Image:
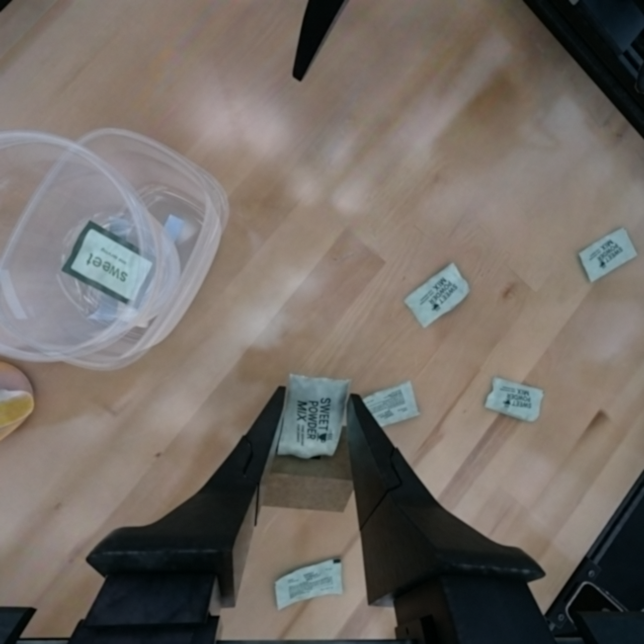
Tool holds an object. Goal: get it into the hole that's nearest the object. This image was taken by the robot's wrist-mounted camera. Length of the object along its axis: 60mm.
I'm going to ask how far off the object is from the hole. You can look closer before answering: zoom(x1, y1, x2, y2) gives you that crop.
zoom(220, 350, 360, 490)
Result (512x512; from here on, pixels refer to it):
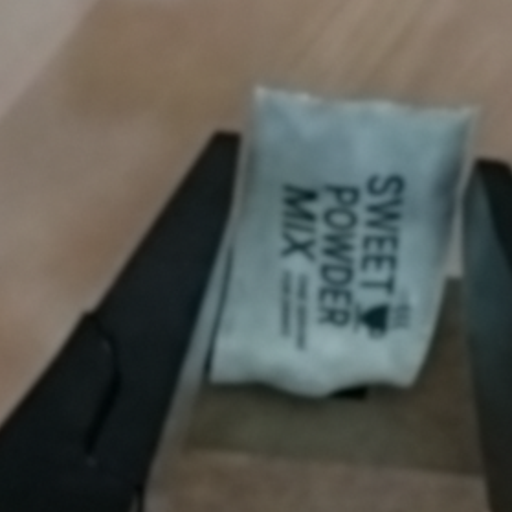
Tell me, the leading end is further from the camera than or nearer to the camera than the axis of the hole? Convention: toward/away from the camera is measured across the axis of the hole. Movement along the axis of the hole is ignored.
Nearer
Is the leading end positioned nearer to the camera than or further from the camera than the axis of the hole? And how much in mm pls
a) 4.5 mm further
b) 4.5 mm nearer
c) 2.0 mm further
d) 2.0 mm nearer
d
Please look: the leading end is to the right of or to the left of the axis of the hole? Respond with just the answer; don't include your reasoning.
Right
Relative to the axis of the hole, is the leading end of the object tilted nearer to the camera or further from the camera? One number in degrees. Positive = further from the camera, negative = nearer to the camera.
-0.9
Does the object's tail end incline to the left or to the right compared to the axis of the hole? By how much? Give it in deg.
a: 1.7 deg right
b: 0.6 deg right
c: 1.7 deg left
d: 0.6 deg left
c
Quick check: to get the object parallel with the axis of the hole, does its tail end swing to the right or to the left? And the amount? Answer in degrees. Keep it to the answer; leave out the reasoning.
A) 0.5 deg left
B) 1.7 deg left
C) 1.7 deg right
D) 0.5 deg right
C
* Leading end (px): (311, 387)
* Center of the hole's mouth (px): (276, 371)
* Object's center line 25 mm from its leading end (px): (334, 279)
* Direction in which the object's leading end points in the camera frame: [-0.17, 0.89, 0.41]
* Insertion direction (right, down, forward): [-0.20, 0.88, 0.43]
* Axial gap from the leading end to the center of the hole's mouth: 1.4 mm
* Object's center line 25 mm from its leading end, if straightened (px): (338, 283)
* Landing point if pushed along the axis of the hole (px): (309, 392)
